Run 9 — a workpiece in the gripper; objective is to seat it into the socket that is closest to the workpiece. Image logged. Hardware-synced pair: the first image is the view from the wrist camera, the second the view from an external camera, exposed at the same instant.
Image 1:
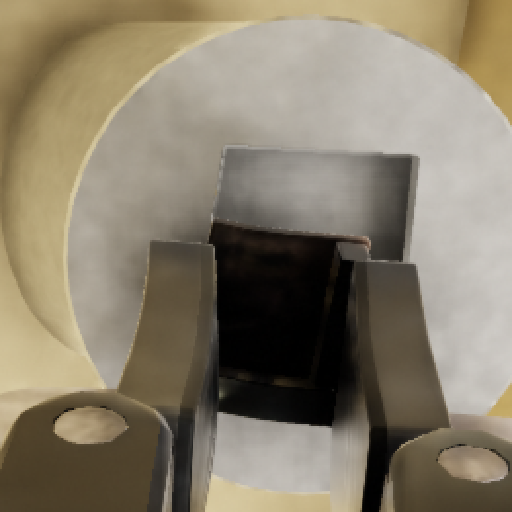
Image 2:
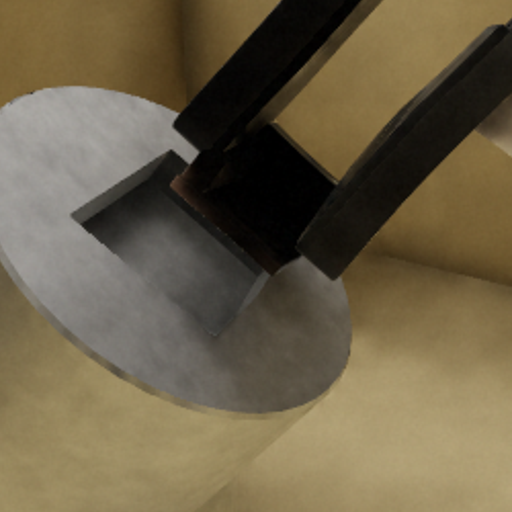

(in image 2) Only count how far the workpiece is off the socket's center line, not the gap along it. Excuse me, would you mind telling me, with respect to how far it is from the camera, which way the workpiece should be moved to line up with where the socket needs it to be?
Nearer the camera

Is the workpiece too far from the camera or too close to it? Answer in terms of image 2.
Too far from the camera, by 5 mm.

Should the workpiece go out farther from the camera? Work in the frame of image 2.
No

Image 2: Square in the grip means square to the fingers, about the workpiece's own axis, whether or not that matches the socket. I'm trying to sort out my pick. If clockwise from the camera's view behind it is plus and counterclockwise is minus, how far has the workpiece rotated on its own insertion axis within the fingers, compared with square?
5.4°

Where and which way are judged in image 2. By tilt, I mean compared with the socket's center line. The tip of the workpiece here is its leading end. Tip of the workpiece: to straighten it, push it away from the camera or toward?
Away

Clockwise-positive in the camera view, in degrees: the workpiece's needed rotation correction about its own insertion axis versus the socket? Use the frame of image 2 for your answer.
-4.7°

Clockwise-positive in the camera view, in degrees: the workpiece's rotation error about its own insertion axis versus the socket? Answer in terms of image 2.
4.7°

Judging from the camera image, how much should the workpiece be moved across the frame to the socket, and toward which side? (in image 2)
4 mm toward the left

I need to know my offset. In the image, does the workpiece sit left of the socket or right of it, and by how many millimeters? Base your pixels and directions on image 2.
Right of it, 4 mm
